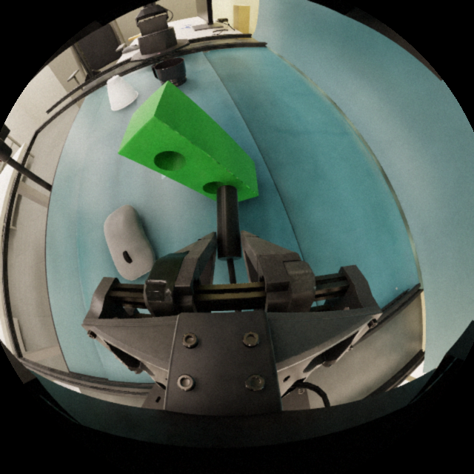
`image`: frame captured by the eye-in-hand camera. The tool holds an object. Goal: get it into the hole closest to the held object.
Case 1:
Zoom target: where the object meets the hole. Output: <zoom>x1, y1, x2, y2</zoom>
<zoom>180, 160, 280, 260</zoom>
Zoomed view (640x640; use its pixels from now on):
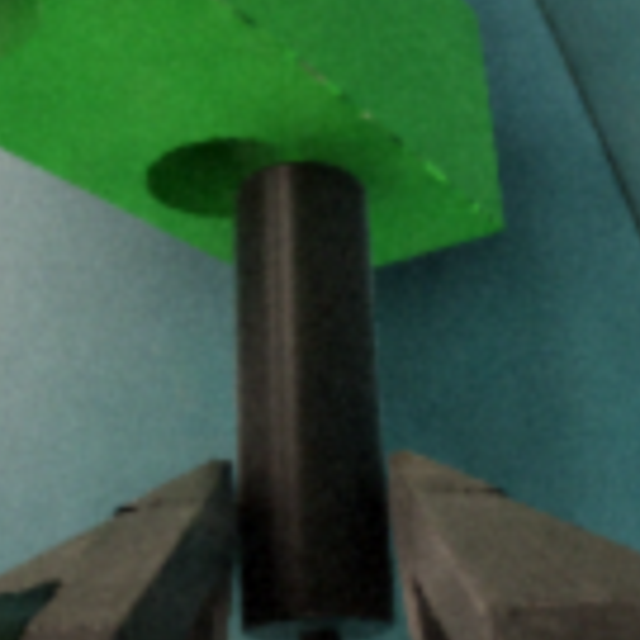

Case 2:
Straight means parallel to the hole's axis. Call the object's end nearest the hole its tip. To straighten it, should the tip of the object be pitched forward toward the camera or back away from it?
The tip should be pitched forward toward the camera.

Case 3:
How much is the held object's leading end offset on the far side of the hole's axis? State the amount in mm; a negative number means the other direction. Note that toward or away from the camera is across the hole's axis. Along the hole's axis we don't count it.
-1

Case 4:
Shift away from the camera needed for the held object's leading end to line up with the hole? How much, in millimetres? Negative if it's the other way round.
+1

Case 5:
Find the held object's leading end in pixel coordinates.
(300, 195)

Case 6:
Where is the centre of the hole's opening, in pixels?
(228, 180)

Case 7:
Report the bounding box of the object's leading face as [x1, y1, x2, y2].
[233, 158, 367, 230]

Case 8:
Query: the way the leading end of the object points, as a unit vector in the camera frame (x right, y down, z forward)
[-0.06, -0.95, 0.31]

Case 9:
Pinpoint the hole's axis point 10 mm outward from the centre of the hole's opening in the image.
(229, 233)

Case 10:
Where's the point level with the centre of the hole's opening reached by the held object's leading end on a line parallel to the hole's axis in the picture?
(299, 174)

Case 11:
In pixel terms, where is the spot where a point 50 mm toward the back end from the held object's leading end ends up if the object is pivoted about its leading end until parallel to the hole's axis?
(314, 493)
